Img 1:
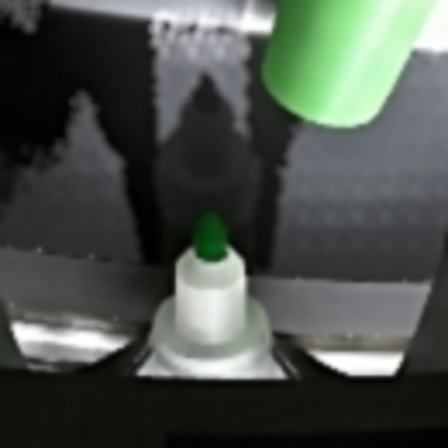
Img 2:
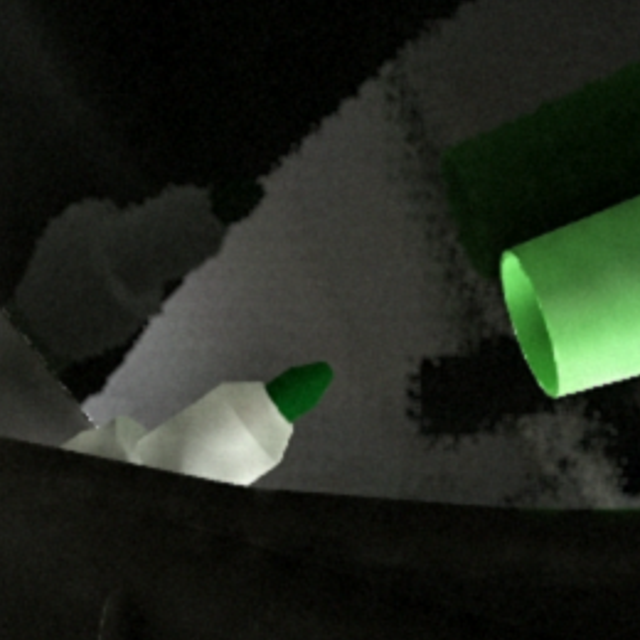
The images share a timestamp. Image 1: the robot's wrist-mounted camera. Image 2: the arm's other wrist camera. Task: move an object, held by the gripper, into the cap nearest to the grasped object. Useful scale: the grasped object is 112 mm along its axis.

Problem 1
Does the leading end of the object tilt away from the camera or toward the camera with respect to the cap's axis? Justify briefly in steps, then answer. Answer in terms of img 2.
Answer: If it were straight, the object would be seen about 89° from end-on
It's seen about 93° from end-on
Its back end leans 93 - 89 = 4° away from the camera, so its leading end points toward the camera
So: Toward
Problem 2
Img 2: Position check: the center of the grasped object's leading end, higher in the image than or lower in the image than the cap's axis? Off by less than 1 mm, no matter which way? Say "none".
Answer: Higher
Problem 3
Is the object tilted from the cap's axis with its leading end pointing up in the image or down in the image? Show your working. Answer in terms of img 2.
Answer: Leading end at (330, 367)
10 mm back along its center line: (243, 428)
If it were straight, that would be at (228, 402)
The difference has a component of 29.6 px down in the image
At about 10.64 px/mm, that's 29.6 / 10.64 = 2.8 mm
Its back end leans asin(2.8 / 10) = 16° that way, so its leading end points up in the image
So: Up
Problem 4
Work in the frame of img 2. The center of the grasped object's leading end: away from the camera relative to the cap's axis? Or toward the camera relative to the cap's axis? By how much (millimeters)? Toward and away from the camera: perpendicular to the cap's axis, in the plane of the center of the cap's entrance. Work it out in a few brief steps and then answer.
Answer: Img 2: leading end at (330, 367), cap at (528, 324)
Img 1: leading end at (209, 216), cap at (322, 84)
Let g be the gap along the axis, d the offset away from img 2's camera, and s the offset downward in img 2
s ≈ -2.2 mm
In img 2 it looks 17.8 mm out along the axis: 0.98 g + 0.21 d = 17.8
In img 1 it looks 21.5 mm out along the axis: 0.82 g - 0.51 d + 0.27 s = 21.5
Solving: g = 20.4 mm, d = -10.5 mm
So: Toward, 10.5 mm
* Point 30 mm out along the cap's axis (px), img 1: (256, 243)
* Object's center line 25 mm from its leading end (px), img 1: (211, 350)
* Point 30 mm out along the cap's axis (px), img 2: (247, 419)
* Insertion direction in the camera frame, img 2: [0.94, -0.32, -0.10]
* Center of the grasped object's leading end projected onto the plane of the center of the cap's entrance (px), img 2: (545, 294)
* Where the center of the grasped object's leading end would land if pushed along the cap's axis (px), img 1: (252, 101)
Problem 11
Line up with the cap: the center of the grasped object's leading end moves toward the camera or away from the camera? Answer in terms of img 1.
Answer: Away
